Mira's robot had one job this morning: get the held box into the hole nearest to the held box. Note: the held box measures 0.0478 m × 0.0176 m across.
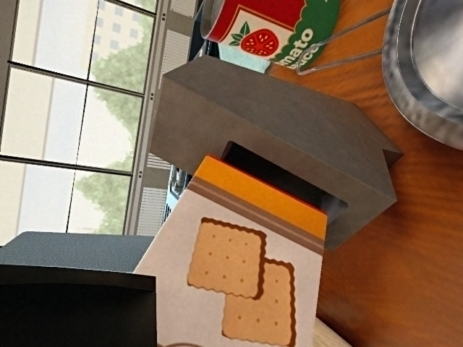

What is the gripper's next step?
Tilt the held box's rear end 11° toward the camera, pivoting on its leading end. Move the held box 5.5 mm right. Then push it straight in.
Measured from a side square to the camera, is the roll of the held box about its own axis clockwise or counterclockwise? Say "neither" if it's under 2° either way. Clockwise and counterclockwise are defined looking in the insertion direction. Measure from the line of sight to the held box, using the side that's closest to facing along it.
Clockwise
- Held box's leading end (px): (259,194)
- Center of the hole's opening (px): (276,189)
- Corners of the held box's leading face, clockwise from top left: (208,151), (329,212), (303,231), (198,179)
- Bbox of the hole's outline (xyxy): [212, 139, 350, 234]
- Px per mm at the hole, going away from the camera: 1.9
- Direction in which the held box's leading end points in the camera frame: [0.34, -0.69, 0.64]
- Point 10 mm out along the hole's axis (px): (271,206)
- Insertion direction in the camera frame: [0.32, -0.56, 0.77]
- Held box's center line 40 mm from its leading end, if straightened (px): (223,291)
